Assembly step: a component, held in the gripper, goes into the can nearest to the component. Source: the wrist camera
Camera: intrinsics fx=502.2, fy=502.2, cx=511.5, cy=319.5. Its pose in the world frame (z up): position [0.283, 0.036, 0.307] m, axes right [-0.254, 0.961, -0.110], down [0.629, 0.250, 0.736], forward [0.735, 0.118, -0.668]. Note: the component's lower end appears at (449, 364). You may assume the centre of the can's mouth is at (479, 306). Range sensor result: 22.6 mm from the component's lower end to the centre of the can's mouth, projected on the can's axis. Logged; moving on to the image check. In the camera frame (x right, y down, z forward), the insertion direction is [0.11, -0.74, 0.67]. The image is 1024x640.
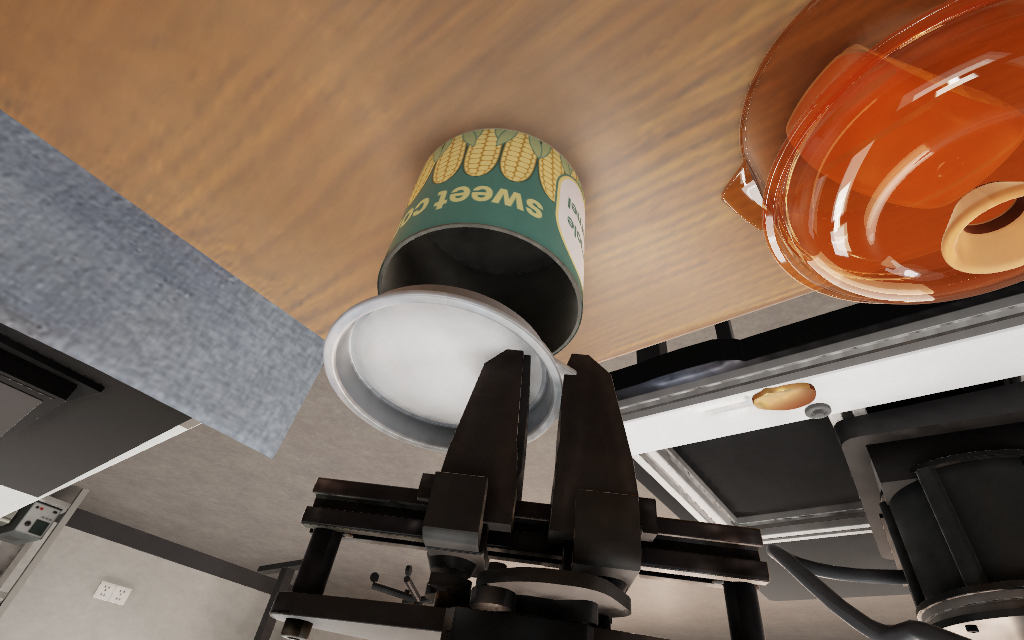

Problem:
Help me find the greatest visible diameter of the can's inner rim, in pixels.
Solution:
198

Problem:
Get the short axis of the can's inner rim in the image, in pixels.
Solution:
135

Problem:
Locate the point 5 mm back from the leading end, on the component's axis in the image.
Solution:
(445, 377)

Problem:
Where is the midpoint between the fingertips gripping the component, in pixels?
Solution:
(546, 379)

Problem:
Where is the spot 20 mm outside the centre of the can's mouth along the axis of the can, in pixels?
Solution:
(468, 356)

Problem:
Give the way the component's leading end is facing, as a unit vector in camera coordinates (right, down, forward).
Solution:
[0.12, -0.67, 0.73]

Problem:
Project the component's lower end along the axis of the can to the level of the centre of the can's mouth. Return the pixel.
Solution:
(462, 308)

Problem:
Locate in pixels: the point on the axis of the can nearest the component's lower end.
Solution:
(467, 363)

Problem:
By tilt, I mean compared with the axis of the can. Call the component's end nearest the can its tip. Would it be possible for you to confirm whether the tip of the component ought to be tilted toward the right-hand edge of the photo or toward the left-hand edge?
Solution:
It ought to be tilted toward the left-hand edge.

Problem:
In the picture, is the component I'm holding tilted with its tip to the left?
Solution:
No

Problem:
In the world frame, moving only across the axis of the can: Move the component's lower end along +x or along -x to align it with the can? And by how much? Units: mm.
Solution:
3 mm -x

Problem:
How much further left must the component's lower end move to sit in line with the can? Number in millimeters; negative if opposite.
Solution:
-5

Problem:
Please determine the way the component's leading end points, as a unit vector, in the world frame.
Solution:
[0.08, 0.03, -1.00]

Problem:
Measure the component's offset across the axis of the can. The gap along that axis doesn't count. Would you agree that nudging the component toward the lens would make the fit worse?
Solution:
No

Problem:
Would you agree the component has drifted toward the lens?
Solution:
No

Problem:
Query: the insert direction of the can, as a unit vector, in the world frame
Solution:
[0.00, 0.00, -1.00]

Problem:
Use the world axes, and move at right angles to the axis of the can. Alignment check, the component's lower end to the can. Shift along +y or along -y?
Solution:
+y

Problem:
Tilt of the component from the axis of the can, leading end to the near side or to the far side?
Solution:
far side
